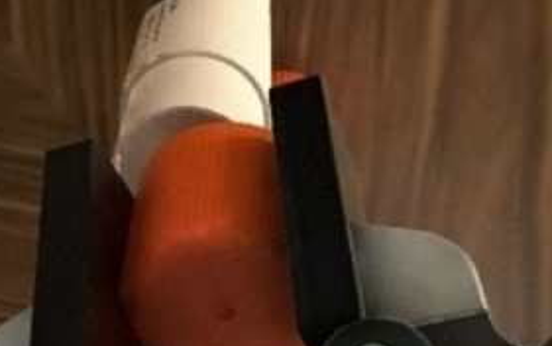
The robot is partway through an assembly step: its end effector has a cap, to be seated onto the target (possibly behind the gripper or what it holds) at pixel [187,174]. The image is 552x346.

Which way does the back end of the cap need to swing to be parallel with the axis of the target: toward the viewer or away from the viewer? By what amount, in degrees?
Toward, 4°

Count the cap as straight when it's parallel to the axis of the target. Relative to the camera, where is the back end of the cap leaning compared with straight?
Away from the camera

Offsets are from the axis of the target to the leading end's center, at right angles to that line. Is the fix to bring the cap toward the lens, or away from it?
Away from the lens, 2 mm.

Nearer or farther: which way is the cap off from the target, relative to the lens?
Nearer

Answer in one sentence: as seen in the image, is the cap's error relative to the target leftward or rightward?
Its error is rightward.

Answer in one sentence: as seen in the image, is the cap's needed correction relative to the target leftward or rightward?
Its needed correction is leftward.

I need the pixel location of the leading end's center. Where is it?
(230, 201)

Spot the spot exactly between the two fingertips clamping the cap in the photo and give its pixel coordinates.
(204, 158)

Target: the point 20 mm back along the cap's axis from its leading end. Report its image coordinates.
(225, 290)

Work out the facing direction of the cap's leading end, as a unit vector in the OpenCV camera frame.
[0.08, -0.52, 0.85]

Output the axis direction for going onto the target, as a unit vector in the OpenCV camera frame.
[0.07, -0.45, 0.89]

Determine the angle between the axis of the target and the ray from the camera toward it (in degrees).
30°

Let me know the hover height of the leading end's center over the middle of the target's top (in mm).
10 mm

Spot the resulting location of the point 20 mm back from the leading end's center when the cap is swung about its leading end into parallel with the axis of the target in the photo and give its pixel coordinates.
(226, 281)

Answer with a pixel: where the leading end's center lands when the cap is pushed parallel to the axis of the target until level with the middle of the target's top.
(232, 166)

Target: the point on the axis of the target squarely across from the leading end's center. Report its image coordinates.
(182, 209)
